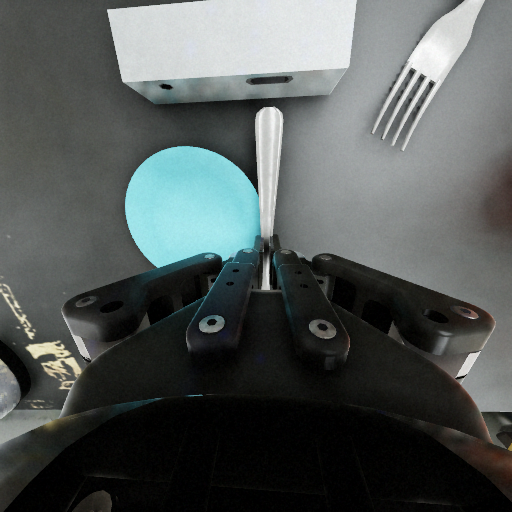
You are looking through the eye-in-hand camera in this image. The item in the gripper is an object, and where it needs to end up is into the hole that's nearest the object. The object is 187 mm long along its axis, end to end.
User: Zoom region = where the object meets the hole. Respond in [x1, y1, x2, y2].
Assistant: [150, 60, 340, 250]
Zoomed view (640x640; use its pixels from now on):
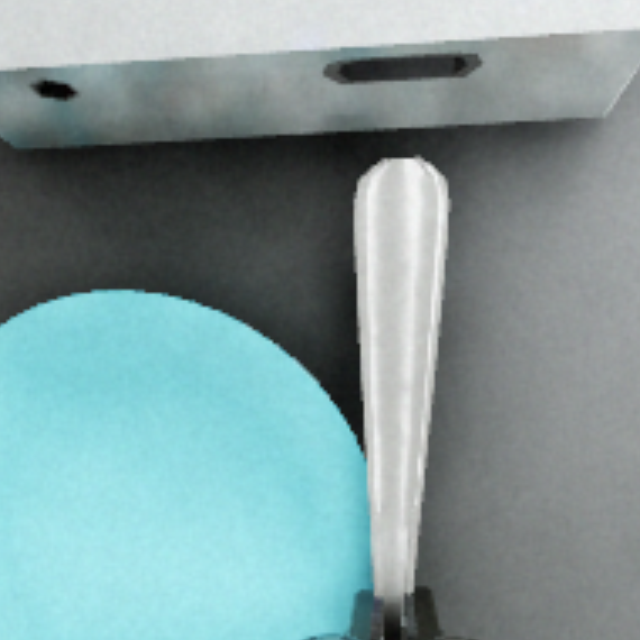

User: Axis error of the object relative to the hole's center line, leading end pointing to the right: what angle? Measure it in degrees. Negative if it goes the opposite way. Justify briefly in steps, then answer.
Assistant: Leading end at (402,158)
50 mm back along its center line: (396,471)
If it were straight, that would be at (402,471)
The difference has a component of 5.9 px to the left
At about 5.18 px/mm, that's 5.9 / 5.18 = 1.1 mm
Its tail end leans asin(1.1 / 50) = 1° that way, so its leading end points to the right
Answer: 1

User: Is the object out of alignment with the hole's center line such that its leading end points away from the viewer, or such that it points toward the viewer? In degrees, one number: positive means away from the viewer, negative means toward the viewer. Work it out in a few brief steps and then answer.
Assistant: If it were straight, the object would be seen about 73° from end-on
It's seen about 75° from end-on
Its tail end leans 75 - 73 = 2° away from the viewer, so its leading end points toward the viewer
Answer: -2

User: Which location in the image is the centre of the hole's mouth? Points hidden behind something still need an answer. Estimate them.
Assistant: (401,68)

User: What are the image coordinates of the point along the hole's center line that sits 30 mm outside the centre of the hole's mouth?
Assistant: (402,287)

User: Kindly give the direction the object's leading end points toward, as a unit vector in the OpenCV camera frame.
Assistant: [0.00, -0.93, -0.38]

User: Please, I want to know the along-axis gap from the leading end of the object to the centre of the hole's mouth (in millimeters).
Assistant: 10.6

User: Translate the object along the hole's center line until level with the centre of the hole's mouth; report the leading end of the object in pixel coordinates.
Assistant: (402,78)
